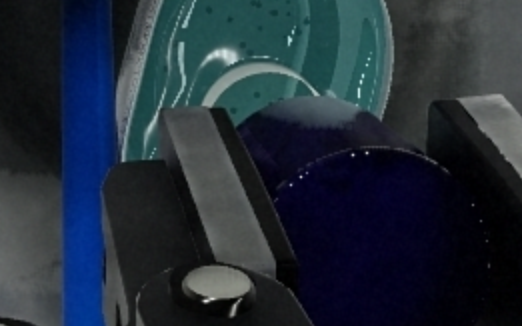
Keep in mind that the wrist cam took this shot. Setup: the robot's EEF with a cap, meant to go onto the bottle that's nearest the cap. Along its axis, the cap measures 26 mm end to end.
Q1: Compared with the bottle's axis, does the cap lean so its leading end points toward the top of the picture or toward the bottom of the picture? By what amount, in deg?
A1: Up, 5.4°
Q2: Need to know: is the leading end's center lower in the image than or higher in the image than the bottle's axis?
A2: Lower
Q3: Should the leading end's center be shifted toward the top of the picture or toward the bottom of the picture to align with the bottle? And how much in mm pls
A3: Up, 4.5 mm
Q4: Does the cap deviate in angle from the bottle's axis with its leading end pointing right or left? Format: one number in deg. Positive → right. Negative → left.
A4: -5.7
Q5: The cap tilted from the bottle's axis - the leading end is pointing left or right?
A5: Left
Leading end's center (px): x=307, y=197
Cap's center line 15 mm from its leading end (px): x=340, y=236
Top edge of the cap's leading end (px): x=312, y=94
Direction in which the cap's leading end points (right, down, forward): [0.00, -0.21, 0.98]
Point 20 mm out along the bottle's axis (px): x=272, y=146
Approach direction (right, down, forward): [0.10, -0.11, 0.99]
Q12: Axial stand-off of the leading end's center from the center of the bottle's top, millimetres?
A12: Can't tell exactly when looking along the axis: about 13 to 34 mm. A look from the side would help.
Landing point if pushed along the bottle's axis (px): x=282, y=161
